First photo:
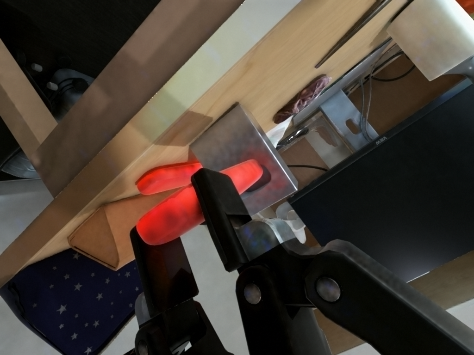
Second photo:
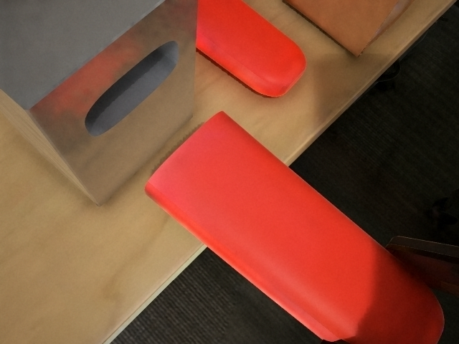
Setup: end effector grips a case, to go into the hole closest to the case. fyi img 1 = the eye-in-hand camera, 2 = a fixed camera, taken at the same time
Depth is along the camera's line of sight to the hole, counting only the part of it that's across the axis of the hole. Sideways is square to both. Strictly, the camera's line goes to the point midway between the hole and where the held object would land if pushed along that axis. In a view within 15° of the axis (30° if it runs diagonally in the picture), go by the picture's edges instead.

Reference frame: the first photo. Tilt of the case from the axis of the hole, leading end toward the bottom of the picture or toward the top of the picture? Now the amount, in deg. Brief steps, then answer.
Leading end at (240, 178)
50 mm back along its center line: (218, 190)
If it were straight, that would be at (217, 189)
The difference has a component of 1.7 px toward the bottom of the picture
At about 1.58 px/mm, that's 1.7 / 1.58 = 1.1 mm
Its tail end leans asin(1.1 / 50) = 1° that way, so its leading end points toward the top of the picture
Answer: 1 degree up

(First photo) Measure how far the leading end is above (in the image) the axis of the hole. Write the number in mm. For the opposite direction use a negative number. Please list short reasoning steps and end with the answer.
Leading end at (240, 178), hole at (249, 182)
Gap along the axis ≈ 28.6 mm
Pushed straight in, it lands at (248, 174)
Its miss has a component of 7.8 px toward the top of the picture
Scale that way ≈ 0.99 px/mm
Offset = 7.8 / 0.99 = 7.9 mm
Answer: +7.9
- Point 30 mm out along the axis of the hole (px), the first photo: (240, 188)
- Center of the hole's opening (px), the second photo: (135, 88)
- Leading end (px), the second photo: (185, 152)
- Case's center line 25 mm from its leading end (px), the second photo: (237, 194)
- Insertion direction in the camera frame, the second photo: [-0.76, -0.63, 0.14]
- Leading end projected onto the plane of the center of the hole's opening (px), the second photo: (130, 105)

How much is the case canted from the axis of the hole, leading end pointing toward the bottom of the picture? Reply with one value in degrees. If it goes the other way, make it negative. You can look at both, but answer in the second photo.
0
